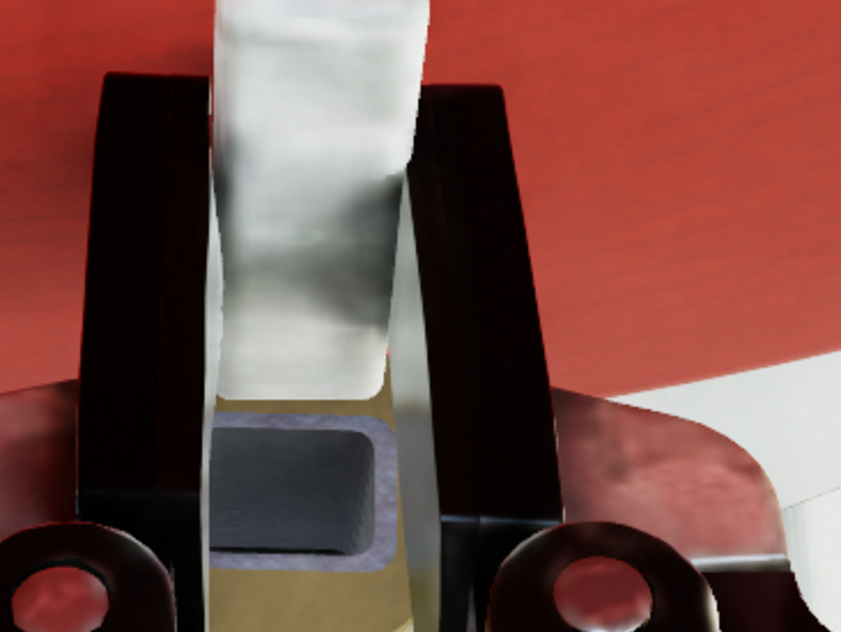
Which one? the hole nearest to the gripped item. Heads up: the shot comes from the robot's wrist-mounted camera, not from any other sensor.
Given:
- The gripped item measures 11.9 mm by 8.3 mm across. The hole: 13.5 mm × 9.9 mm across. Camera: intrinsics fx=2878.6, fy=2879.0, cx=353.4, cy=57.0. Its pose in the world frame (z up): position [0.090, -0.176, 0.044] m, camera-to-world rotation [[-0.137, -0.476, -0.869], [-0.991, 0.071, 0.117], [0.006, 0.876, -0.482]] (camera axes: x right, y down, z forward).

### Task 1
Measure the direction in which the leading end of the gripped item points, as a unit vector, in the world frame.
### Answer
[-0.98, 0.19, 0.08]

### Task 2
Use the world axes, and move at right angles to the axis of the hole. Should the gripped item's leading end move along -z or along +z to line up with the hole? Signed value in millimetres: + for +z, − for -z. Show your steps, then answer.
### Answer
Move right ≈ 0.3 mm, along [-0.19, -0.98, 0.09]
Move to the far side ≈ -3.2 mm, along [-0.02, -0.09, -1.00]
z: 0.3 × 0.09 + -3.2 × -1.0 = 3.2 mm
So: +3.2

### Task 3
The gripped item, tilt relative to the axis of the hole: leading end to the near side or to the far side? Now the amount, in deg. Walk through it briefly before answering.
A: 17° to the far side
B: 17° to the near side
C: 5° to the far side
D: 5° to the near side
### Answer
If it were straight, the gripped item would be seen about 23° from end-on
It's seen about 28° from end-on
Its tail end leans 28 - 23 = 5° to the far side, so its leading end points to the near side
So: D

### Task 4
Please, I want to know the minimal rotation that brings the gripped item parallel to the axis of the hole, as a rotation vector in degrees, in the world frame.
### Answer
[-1, -5, 0]

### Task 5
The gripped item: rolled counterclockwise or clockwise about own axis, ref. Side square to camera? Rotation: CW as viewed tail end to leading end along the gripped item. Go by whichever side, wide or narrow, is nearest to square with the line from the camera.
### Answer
counterclockwise

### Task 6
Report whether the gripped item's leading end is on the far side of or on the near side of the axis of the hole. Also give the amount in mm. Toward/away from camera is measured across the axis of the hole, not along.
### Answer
far side, 3.2 mm

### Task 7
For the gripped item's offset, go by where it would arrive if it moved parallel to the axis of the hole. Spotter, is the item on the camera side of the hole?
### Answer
No

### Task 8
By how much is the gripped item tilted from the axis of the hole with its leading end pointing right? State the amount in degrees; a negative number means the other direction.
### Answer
+1
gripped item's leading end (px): [295, 353]
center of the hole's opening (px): [285, 490]
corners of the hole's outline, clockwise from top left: [197, 426], [375, 431], [374, 556], [192, 552]
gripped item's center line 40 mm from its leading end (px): [317, 34]
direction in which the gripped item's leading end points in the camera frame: [-0.05, 0.55, 0.83]
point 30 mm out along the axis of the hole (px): [302, 331]
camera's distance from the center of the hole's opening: 21.8 cm
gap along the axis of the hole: 18.6 mm
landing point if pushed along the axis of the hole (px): [285, 450]
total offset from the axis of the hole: 3.2 mm
